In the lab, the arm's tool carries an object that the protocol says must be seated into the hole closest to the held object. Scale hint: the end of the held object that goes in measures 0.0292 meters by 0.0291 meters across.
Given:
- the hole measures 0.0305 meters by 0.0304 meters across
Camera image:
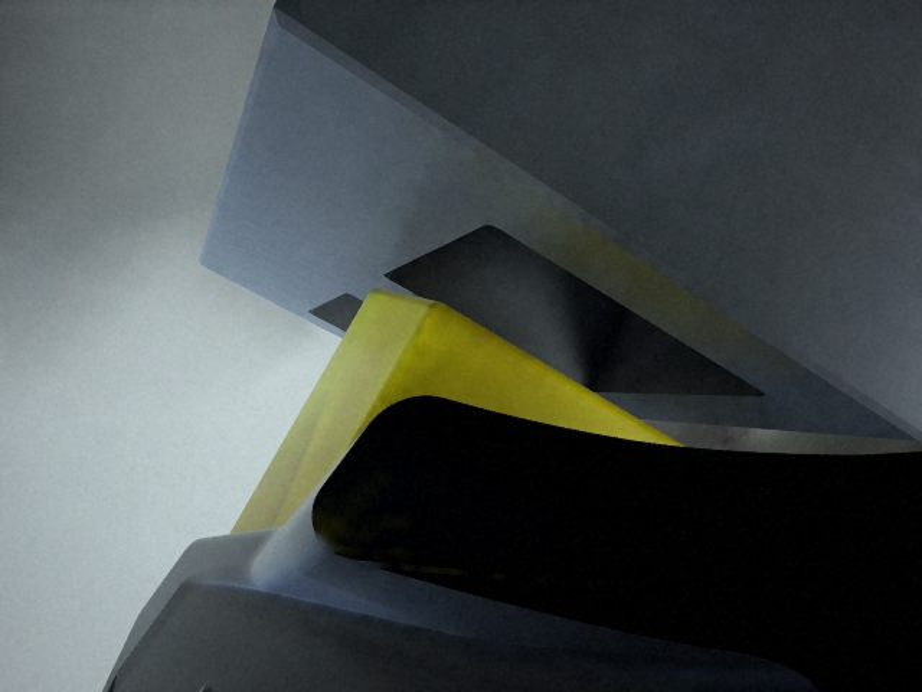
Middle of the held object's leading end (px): (520, 362)
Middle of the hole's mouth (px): (552, 328)
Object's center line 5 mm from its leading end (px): (496, 405)
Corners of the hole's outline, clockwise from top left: (381, 275), (489, 222), (770, 396), (589, 392)
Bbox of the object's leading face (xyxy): [371, 285, 712, 461]
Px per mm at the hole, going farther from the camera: 2.7
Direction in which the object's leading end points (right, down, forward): [0.49, -0.87, 0.04]
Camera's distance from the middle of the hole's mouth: 7.7 cm
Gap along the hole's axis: 4.6 mm
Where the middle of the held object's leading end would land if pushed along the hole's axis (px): (538, 321)
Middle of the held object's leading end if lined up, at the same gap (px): (534, 368)

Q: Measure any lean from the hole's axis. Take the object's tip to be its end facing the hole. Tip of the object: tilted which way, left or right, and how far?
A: 5° to the right

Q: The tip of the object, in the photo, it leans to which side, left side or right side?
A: right

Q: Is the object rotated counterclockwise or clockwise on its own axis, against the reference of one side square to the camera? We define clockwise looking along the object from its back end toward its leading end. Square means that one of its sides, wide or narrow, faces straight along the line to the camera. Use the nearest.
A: Clockwise

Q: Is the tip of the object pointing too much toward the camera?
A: Yes

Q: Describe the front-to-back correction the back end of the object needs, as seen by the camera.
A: Leaning toward the camera
